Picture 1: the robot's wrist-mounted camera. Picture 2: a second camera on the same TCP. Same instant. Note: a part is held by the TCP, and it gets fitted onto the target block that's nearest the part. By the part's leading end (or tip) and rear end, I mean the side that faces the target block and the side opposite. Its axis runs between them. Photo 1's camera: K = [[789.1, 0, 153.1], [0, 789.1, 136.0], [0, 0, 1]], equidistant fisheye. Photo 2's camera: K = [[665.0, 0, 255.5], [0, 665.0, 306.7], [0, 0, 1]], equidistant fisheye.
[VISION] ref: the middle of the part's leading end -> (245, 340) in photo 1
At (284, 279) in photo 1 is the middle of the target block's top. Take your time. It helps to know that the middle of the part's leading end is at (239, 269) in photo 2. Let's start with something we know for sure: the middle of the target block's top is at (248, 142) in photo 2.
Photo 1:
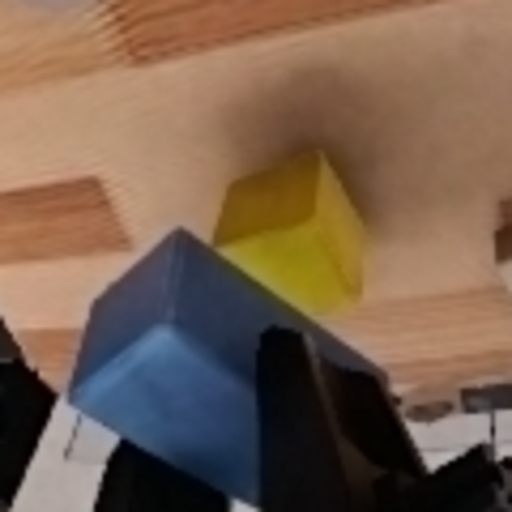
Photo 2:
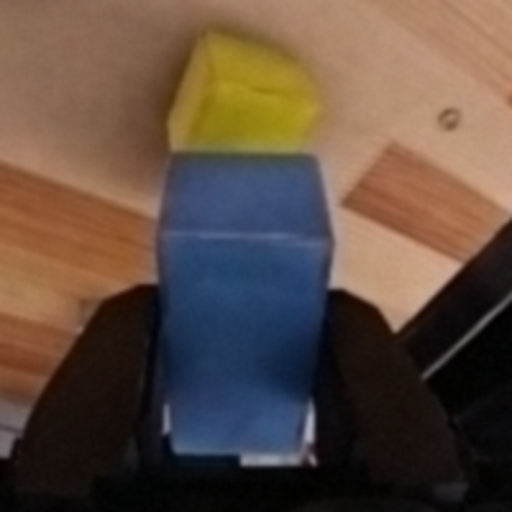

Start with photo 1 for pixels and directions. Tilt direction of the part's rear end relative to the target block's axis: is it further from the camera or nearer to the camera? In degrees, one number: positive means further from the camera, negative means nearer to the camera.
-5

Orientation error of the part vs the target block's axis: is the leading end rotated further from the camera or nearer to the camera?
Further

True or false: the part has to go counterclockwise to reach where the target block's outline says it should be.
False.

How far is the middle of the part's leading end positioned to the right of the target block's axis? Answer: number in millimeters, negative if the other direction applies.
-6.0

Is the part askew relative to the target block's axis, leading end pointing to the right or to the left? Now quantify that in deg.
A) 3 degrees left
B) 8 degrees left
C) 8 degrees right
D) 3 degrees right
B

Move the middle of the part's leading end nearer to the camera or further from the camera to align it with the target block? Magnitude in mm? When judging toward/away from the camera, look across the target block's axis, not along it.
Further, 12.5 mm

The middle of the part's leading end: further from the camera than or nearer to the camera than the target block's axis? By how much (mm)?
Nearer, 12.5 mm
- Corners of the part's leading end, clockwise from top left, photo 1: (88, 301), (179, 219), (392, 371), (296, 433)
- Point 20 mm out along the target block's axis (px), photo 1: (273, 339)
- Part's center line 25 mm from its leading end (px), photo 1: (241, 433)
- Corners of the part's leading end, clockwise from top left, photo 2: (168, 147), (319, 151), (294, 363), (177, 362)
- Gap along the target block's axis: 32.7 mm
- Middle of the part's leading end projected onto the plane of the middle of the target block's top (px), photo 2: (220, 183)
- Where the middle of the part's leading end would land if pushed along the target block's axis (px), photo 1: (268, 238)
